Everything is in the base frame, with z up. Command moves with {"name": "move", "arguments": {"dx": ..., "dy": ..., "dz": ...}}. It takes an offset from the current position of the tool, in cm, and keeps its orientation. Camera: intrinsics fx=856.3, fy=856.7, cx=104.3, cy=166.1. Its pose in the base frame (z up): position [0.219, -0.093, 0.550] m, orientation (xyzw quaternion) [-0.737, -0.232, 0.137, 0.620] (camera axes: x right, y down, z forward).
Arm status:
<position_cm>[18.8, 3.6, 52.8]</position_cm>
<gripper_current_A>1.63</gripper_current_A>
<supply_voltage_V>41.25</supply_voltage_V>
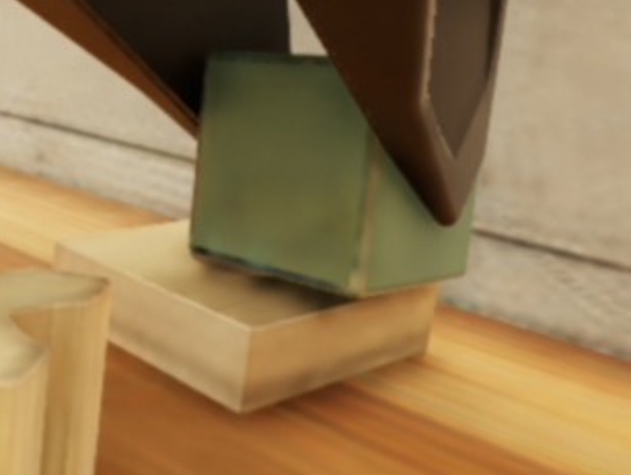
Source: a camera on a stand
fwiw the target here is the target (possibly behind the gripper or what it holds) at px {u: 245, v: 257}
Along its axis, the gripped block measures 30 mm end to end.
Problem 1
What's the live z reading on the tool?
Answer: 52.8 cm

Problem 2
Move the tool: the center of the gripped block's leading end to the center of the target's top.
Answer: {"name": "move", "arguments": {"dx": -1.3, "dy": 0.3, "dz": -0.2}}
